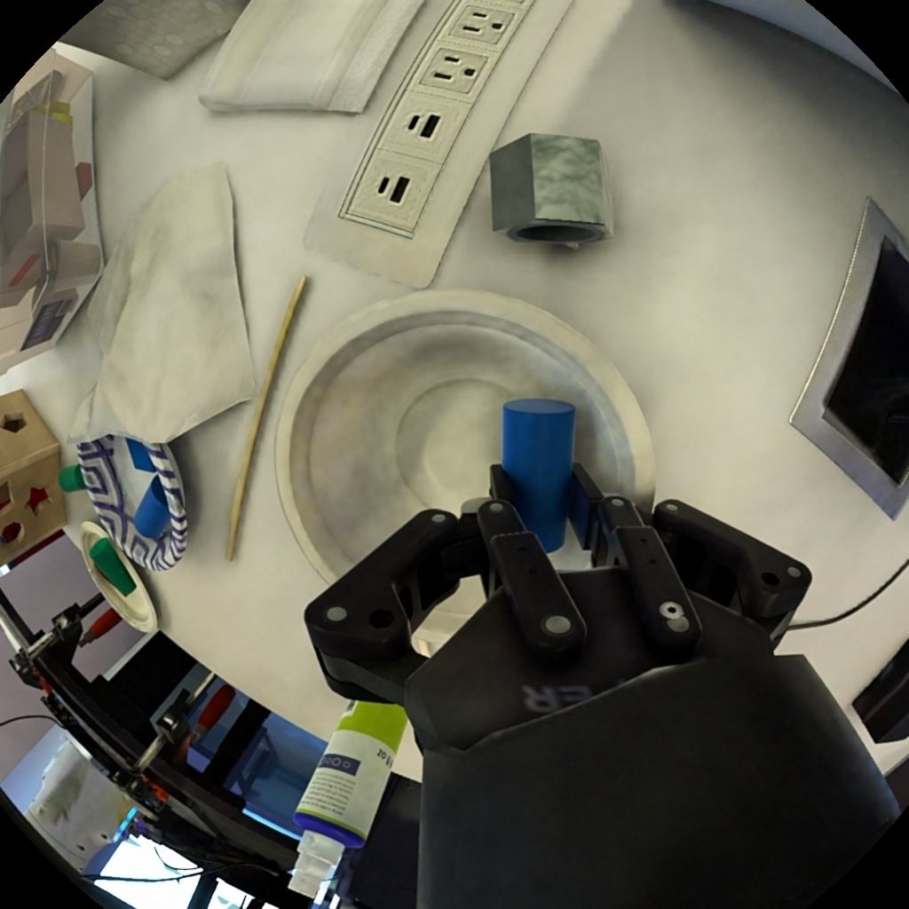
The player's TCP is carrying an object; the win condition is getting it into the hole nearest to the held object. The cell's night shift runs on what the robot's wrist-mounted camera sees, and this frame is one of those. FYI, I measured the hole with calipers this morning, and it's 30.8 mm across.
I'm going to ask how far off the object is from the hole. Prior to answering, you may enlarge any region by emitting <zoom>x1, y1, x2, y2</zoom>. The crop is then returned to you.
<zoom>350, 90, 800, 540</zoom>
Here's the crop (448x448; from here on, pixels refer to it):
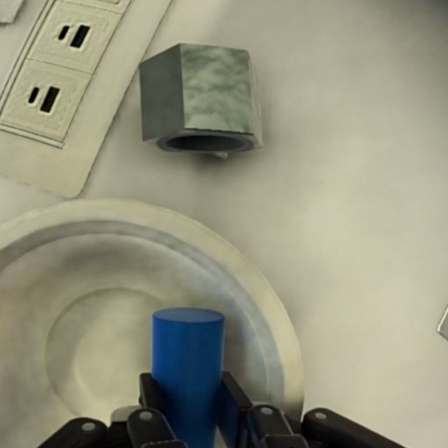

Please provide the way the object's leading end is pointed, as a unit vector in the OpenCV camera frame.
[-0.03, -0.95, -0.33]

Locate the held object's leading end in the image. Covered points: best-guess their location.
(188, 314)

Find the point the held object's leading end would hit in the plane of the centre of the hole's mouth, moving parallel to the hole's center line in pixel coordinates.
(187, 142)

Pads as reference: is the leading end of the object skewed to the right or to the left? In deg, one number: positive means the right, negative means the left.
0

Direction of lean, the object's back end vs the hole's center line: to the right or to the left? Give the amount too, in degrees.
0°

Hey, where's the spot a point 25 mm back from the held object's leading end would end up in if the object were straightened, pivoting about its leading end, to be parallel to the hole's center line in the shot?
(186, 372)

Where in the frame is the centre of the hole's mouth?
(204, 143)

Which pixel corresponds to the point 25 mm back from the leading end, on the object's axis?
(186, 373)

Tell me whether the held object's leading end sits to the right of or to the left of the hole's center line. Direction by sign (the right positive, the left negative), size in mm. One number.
-6.6
